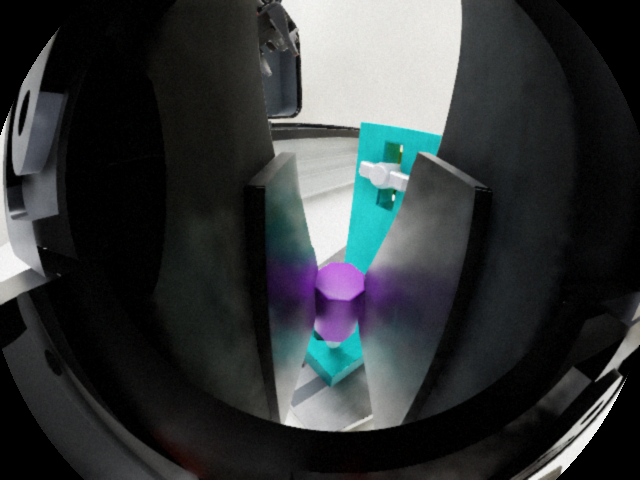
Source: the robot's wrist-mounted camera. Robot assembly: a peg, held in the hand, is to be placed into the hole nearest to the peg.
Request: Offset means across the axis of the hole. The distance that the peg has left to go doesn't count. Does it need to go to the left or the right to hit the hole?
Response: left
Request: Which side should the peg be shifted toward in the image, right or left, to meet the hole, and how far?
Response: Left, 7 mm
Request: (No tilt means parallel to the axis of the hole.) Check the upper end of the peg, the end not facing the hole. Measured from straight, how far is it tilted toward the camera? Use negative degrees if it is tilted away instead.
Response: 11.9°
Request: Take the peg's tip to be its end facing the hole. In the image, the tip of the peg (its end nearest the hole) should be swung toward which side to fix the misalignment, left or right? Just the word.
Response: left
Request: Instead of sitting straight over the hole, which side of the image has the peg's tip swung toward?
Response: Right
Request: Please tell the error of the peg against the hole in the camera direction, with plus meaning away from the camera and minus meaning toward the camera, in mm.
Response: -9 mm
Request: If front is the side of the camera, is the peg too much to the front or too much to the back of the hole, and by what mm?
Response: Too much to the front, 9 mm.
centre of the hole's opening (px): (321, 332)
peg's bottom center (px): (332, 344)
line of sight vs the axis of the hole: 37.5°
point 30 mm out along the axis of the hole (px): (325, 296)
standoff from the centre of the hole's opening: 3 mm
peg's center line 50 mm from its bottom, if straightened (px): (344, 272)
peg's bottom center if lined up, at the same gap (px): (321, 330)
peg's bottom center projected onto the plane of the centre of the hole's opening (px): (332, 346)
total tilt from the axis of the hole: 12.0°
